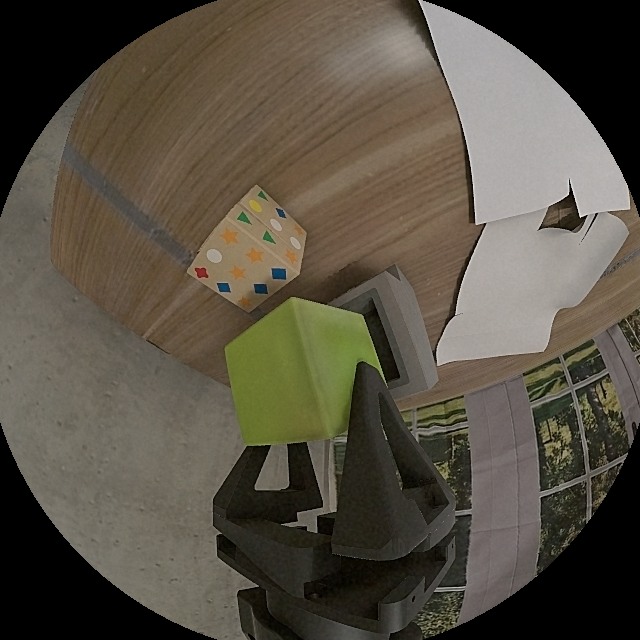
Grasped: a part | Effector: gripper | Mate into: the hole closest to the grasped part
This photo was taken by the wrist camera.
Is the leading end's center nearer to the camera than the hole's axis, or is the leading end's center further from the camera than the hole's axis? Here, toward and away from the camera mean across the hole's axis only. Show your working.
Leading end at (338, 373), hole at (348, 351)
Gap along the axis ≈ 22.5 mm
Pushed straight in, it lands at (356, 370)
Its miss has a component of 4.9 px nearer to the camera
Scale that way ≈ 1.25 px/mm
Offset = 4.9 / 1.25 = 3.9 mm
So: Nearer
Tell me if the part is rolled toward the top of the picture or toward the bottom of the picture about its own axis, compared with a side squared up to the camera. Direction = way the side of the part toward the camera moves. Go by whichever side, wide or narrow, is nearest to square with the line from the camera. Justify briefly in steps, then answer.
Across its leading end, its midline runs from (326, 333) to (351, 416)
Square to the camera, that would run from (332, 330) to (344, 417)
So it's rolled about 10° toward the top of the picture
So: Up
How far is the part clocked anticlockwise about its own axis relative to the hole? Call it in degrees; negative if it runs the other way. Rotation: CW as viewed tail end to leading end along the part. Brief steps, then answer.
Across its leading end, its midline runs from (326, 333) to (351, 416)
Matched to the hole, that would run from (326, 332) to (350, 416)
So it's rolled about 1° anticlockwise
So: 1
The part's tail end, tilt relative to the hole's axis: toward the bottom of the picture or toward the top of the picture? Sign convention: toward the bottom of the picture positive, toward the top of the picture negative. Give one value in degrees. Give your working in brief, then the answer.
Leading end at (338, 373)
50 mm back along its center line: (274, 382)
If it were straight, that would be at (275, 385)
The difference has a component of 3.5 px toward the top of the picture
At about 2.25 px/mm, that's 3.5 / 2.25 = 1.6 mm
Its tail end leans asin(1.6 / 50) = 2° that way, so its leading end points toward the bottom of the picture
So: -2
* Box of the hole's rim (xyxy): [307, 296, 401, 400]
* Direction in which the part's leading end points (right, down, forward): [0.62, 0.10, 0.78]
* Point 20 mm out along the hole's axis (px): (332, 352)
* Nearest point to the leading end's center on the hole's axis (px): (330, 353)
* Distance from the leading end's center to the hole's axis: 13.9 mm
